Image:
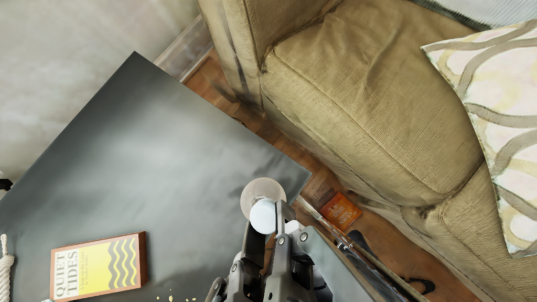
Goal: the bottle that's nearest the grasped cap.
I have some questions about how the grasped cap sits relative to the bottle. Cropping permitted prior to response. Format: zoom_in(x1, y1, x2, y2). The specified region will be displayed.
zoom_in(210, 160, 310, 260)
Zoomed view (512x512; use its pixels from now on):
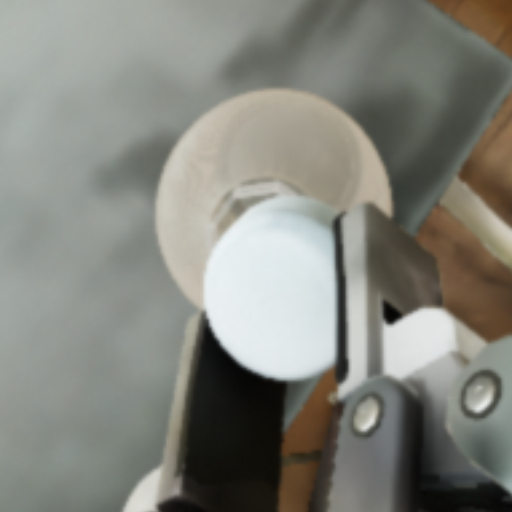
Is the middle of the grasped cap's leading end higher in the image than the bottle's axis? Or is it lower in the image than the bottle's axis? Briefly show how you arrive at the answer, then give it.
Leading end at (295, 273), bottle at (262, 245)
Gap along the axis ≈ 10.9 mm
Pushed straight on, it lands at (296, 261)
Its miss has a component of 15.5 px down in the image
Scale that way ≈ 5.06 px/mm
Offset = 15.5 / 5.06 = 3.1 mm
=> lower
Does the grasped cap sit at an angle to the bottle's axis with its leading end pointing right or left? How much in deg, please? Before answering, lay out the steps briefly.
Leading end at (295, 273)
10 mm back along its center line: (285, 292)
If it were straight, that would be at (293, 285)
The difference has a component of 8.6 px left
At about 5.53 px/mm, that's 8.6 / 5.53 = 1.6 mm
Its back end leans asin(1.6 / 10) = 9° that way, so its leading end points right
=> right, 9°
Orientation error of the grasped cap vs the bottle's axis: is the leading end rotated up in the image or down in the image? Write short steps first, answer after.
Leading end at (295, 273)
10 mm back along its center line: (285, 292)
If it were straight, that would be at (293, 285)
The difference has a component of 6.5 px down in the image
At about 5.8 px/mm, that's 6.5 / 5.8 = 1.1 mm
Its back end leans asin(1.1 / 10) = 6° that way, so its leading end points up in the image
=> up
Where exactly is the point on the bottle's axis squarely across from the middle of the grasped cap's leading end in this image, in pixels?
(259, 256)
